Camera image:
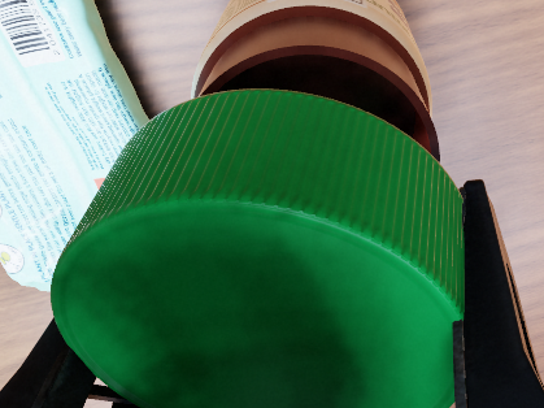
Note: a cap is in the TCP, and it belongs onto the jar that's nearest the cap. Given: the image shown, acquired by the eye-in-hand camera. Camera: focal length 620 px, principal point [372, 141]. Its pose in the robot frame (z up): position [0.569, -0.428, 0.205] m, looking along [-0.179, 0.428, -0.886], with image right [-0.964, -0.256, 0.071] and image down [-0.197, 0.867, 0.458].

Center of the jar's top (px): [311, 169]
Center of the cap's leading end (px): [290, 237]
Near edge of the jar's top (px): [319, 44]
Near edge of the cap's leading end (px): [290, 88]
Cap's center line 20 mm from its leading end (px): [266, 328]
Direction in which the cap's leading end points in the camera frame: [0.09, -0.62, 0.78]
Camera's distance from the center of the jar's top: 14.1 cm
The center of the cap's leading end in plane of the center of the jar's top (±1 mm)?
No
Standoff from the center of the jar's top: 26 mm
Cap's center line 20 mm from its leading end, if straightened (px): [285, 312]
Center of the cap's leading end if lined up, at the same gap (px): [309, 237]
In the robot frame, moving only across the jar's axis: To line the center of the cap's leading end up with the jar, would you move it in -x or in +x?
-x
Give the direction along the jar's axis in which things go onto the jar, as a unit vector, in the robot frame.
[0.00, 0.00, -1.00]
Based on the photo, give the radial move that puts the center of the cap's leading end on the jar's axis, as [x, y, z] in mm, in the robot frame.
[-3.5, -0.7, 0.0]
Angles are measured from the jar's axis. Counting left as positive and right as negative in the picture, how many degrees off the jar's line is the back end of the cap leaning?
8°
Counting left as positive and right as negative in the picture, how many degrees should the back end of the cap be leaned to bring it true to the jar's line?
-8°
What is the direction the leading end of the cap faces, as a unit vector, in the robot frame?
[-0.11, -0.23, -0.97]
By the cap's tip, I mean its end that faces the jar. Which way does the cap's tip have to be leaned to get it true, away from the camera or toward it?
Away
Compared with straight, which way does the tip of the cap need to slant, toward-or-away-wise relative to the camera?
Away from the camera
